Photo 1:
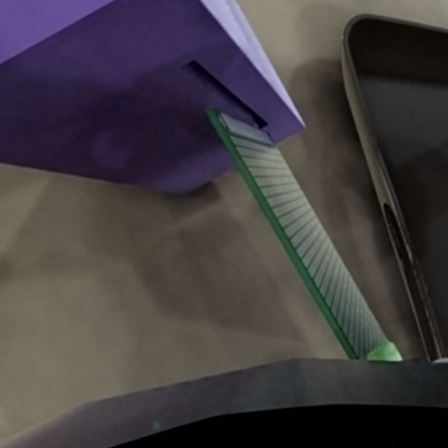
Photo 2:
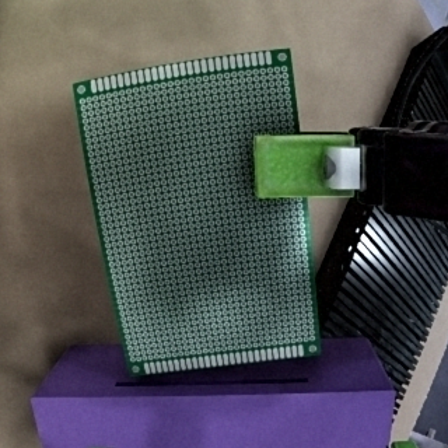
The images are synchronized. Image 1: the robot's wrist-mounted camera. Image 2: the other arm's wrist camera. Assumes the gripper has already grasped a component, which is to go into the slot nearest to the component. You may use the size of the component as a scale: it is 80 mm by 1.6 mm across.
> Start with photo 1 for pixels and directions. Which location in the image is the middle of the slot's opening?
(234, 103)
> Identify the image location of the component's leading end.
(244, 124)
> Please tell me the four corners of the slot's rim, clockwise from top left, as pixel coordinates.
(179, 68), (194, 59), (268, 124), (259, 129)
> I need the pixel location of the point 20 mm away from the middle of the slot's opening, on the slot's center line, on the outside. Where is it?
(269, 165)
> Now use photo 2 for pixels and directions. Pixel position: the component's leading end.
(224, 365)
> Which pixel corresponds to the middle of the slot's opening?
(210, 382)
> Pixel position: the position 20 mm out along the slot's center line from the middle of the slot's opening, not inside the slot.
(207, 338)
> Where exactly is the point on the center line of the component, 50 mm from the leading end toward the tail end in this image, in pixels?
(205, 246)
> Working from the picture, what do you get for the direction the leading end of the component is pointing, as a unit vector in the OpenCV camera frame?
[0.12, 0.91, 0.40]
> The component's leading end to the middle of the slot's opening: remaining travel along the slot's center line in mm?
8.1 mm
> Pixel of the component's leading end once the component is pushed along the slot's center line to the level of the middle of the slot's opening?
(224, 382)
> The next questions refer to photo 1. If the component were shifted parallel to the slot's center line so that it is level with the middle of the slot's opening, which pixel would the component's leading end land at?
(229, 97)
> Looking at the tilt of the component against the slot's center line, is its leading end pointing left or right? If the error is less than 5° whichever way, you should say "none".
none
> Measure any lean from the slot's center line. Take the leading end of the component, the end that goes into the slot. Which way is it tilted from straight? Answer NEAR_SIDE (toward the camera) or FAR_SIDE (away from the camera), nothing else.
NEAR_SIDE
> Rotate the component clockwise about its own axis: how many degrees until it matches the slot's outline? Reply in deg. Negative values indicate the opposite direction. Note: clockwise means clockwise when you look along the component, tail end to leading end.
0
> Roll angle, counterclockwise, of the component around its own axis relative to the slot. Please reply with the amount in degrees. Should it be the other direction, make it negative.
0
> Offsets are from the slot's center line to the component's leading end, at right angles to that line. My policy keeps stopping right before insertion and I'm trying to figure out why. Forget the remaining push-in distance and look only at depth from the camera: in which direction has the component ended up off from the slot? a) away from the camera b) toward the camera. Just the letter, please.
b
